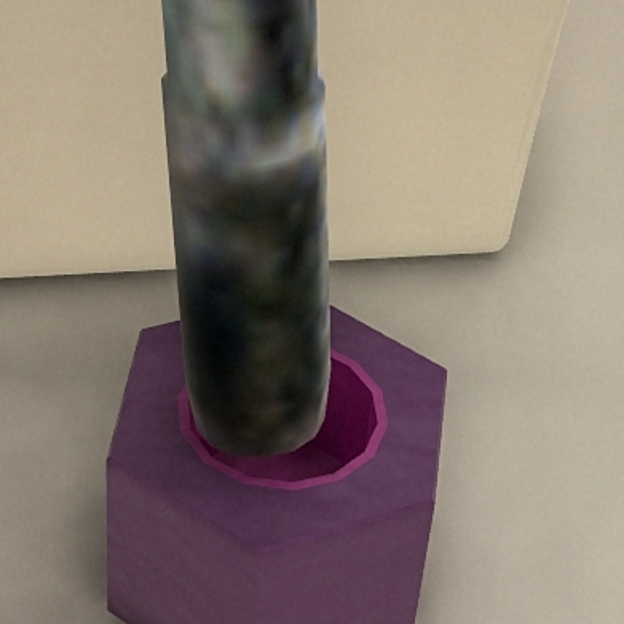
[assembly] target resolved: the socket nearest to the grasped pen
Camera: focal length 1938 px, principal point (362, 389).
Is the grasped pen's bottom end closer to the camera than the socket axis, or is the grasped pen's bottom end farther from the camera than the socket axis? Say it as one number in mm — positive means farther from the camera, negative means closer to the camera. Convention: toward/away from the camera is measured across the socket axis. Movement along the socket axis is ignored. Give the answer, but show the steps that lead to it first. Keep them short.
Leading end at (259, 422), socket at (282, 410)
Gap along the axis ≈ 1.2 mm
Pushed straight in, it lands at (259, 430)
Its miss has a component of 21.3 px closer to the camera
Scale that way ≈ 6.47 px/mm
Offset = 21.3 / 6.47 = 3.3 mm
=> -3.3

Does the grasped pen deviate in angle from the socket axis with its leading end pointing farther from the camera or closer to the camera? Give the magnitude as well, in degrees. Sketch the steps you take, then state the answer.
Leading end at (259, 422)
30 mm back along its center line: (248, 191)
If it were straight, that would be at (274, 213)
The difference has a component of 22.3 px farther from the camera
At about 6.42 px/mm, that's 22.3 / 6.42 = 3.5 mm
Its top leans asin(3.5 / 30) = 7° that way, so its leading end points closer to the camera
=> 7 degrees closer

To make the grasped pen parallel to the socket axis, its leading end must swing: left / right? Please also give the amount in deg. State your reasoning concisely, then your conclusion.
Leading end at (259, 422)
30 mm back along its center line: (248, 191)
If it were straight, that would be at (274, 213)
The difference has a component of 27.8 px left
At about 10.02 px/mm, that's 27.8 / 10.02 = 2.8 mm
Its top leans asin(2.8 / 30) = 5° that way, so its leading end points right
=> 5 degrees left

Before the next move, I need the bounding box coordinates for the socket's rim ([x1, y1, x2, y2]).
[187, 344, 377, 481]

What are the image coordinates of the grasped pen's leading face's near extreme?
(255, 465)

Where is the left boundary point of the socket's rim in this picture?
(186, 403)

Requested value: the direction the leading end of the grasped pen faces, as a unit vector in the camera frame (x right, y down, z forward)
[0.00, 0.78, 0.62]

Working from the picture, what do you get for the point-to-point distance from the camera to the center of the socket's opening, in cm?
21.7 cm

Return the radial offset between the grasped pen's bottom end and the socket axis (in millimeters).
4.1
